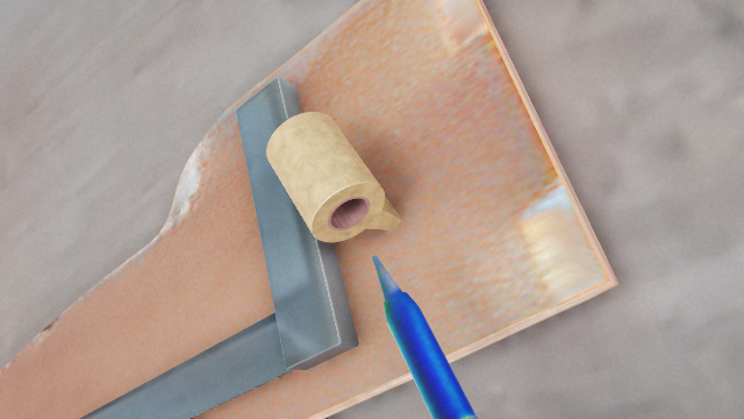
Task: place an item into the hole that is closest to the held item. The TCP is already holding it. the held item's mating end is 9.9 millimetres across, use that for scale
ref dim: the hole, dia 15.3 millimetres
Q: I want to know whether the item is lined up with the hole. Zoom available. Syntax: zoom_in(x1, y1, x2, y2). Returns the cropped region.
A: zoom_in(280, 130, 500, 350)
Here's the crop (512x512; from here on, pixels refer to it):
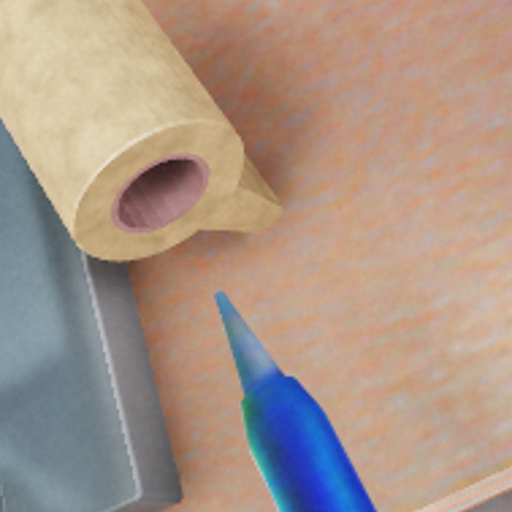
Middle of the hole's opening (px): [161, 194]
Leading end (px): [219, 294]
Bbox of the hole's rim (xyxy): [117, 158, 203, 228]
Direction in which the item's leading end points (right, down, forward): [-0.37, -0.71, 0.60]
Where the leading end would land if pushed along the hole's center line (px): [138, 171]
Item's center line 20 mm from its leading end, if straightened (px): [288, 400]
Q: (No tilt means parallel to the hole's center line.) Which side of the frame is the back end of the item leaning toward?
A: Left
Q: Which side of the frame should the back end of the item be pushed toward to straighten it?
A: Right
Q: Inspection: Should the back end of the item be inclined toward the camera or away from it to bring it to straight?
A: The back end should be inclined 3° away from the camera.
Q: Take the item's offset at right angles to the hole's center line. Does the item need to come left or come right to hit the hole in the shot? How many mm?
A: Right, 1.1 mm
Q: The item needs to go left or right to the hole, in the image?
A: Right
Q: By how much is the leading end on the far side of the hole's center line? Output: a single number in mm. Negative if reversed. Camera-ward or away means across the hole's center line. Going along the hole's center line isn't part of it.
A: -8.6
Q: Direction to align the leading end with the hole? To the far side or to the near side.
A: Far side
